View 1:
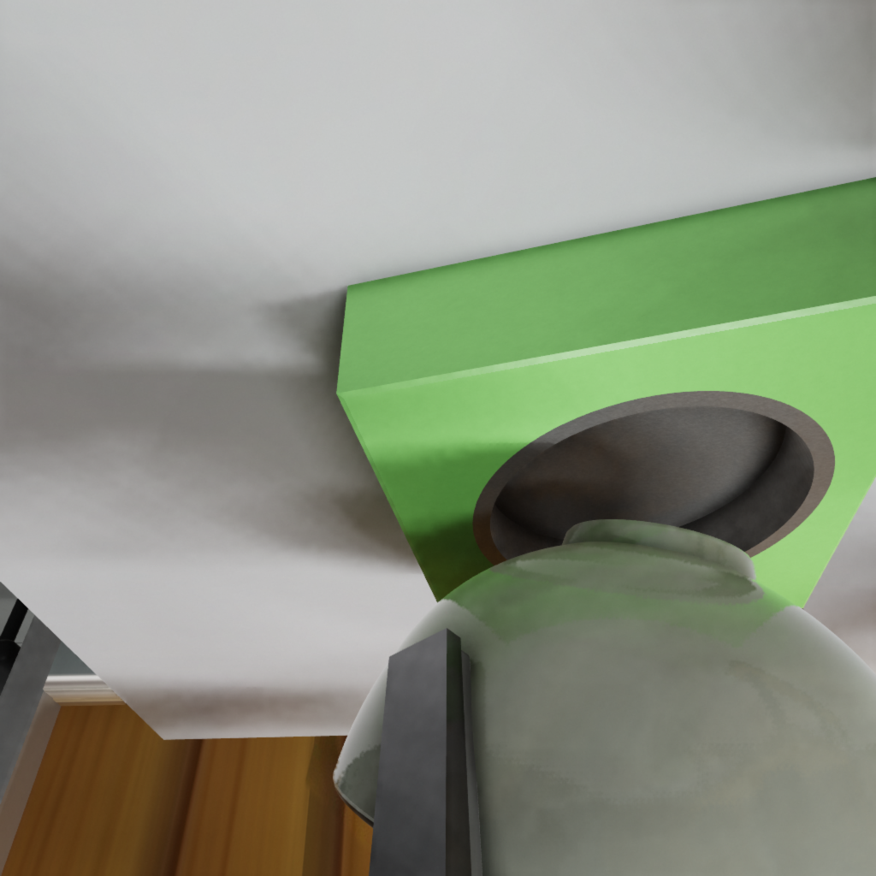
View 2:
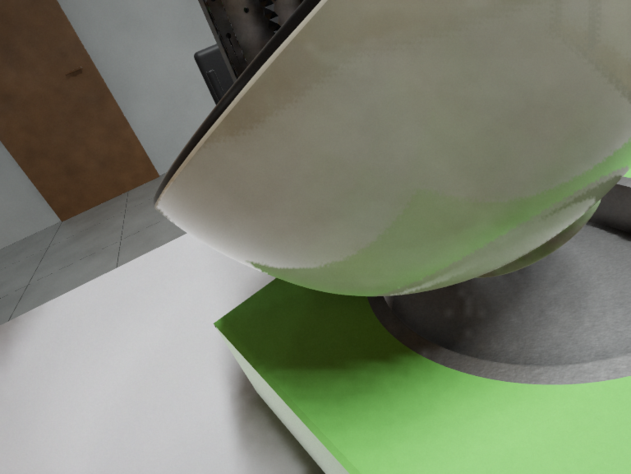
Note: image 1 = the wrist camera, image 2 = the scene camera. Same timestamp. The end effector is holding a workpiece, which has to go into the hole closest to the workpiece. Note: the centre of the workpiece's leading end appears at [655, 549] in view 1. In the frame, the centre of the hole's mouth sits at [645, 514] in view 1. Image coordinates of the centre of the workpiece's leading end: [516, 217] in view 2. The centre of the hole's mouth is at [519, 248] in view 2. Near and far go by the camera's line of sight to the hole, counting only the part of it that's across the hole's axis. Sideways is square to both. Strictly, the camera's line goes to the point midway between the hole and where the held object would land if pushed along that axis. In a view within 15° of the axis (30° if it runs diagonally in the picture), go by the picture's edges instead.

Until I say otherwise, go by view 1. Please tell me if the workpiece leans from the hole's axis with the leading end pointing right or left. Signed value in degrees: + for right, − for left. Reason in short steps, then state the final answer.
Leading end at [655, 549]
50 mm back along its center line: [623, 788]
If it were straight, that would be at [732, 796]
The difference has a component of 107.2 px left
At about 5.46 px/mm, that's 107.2 / 5.46 = 19.6 mm
Its tail end leans asin(19.6 / 50) = 23° that way, so its leading end points right
Answer: 23
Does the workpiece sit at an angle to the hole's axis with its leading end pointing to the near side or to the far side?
near side
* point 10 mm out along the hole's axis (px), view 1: [656, 550]
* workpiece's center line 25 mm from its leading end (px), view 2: [456, 143]
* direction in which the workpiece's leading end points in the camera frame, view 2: [0.69, 0.68, 0.25]
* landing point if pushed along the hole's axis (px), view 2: [519, 248]
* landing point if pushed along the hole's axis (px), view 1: [645, 514]
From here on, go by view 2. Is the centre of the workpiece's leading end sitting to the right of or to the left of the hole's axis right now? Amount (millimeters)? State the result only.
0.1 mm right
